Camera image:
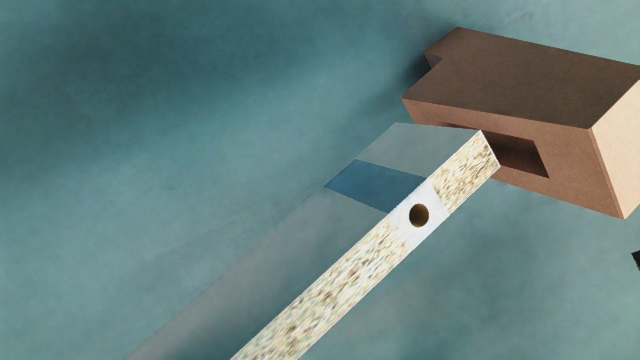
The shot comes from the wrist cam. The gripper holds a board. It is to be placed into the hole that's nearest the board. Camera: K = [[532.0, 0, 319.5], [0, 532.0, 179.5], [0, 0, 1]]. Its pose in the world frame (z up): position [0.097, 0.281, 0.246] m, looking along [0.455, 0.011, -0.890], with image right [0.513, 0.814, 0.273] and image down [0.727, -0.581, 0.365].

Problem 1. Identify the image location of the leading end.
(442, 141)
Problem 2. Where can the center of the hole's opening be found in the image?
(484, 145)
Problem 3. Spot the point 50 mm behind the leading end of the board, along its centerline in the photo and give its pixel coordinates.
(345, 229)
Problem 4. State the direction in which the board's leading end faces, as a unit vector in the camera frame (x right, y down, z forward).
[0.74, -0.64, 0.20]
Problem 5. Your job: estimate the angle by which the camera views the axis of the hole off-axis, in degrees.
63°
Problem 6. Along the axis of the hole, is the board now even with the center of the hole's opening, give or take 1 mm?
no
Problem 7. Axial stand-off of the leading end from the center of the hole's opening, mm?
15.2 mm
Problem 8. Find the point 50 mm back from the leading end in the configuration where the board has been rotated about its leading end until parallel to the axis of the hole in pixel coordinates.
(346, 230)
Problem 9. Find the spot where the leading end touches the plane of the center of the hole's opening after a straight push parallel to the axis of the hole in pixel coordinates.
(469, 116)
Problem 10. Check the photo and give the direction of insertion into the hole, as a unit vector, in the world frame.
[0.00, 0.98, -0.22]
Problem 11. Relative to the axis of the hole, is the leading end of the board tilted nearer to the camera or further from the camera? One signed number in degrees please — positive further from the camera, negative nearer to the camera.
0
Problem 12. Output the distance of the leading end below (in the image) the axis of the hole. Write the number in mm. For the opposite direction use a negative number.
-12.0
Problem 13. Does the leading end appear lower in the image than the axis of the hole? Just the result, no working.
no
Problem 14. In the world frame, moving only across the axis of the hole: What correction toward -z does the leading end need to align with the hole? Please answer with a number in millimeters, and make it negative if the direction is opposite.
0.1
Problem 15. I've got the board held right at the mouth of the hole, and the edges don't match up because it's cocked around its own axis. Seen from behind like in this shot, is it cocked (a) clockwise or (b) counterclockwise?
b
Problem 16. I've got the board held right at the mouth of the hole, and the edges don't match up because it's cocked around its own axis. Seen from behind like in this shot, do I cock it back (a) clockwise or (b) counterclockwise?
a
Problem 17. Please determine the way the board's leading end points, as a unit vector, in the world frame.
[0.01, 0.98, -0.21]
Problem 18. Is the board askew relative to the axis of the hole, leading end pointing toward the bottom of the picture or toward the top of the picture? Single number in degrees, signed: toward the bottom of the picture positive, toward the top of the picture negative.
1
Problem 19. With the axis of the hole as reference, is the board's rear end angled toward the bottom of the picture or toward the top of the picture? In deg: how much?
up, 1°
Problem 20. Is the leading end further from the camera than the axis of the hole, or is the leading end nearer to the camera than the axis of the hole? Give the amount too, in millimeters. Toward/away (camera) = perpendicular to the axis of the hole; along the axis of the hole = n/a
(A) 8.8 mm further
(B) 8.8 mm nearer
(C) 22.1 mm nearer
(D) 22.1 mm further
B
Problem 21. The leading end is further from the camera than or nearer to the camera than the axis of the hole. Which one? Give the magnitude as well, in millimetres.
nearer, 8.8 mm
